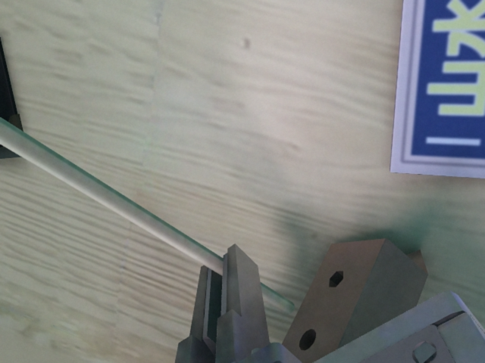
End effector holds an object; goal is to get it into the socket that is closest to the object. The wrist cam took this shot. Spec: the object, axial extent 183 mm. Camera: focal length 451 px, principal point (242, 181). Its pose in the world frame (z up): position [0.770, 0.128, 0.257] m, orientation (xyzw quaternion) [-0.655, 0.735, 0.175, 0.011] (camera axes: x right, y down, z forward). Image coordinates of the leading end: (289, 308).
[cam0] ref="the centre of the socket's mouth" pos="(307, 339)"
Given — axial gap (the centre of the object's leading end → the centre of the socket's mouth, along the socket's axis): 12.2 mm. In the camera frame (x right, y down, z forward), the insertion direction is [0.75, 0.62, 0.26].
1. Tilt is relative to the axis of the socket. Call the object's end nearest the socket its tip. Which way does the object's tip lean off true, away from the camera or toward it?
Away

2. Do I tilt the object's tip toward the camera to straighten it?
Yes.

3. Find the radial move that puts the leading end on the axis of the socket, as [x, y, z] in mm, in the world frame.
[-3.2, -0.8, 10.5]

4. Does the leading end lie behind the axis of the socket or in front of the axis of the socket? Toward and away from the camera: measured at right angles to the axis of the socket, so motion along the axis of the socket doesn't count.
behind

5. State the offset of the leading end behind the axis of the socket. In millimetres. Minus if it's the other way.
+8.6

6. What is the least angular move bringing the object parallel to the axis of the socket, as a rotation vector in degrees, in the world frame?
[-15, 16, 8]

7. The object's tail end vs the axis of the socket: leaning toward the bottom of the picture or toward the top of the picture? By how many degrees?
down, 3.8 deg

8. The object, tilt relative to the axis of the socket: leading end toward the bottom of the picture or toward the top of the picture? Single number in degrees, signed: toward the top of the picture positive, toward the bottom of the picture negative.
+3.8

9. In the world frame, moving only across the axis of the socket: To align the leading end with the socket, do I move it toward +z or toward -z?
+z

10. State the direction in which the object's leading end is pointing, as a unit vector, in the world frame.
[-0.71, -0.37, -0.61]

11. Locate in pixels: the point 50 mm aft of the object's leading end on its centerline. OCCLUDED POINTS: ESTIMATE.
(225, 269)

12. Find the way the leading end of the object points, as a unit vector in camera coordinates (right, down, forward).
[0.60, 0.50, 0.62]

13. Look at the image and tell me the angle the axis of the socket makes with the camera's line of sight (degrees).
57.1 deg

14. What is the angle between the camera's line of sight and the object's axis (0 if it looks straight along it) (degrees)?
37.9 deg

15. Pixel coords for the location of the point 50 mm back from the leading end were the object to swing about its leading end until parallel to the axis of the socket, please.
(211, 249)

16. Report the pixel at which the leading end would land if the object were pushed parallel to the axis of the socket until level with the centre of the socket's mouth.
(307, 321)

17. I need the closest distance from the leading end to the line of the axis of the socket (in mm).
11.0 mm
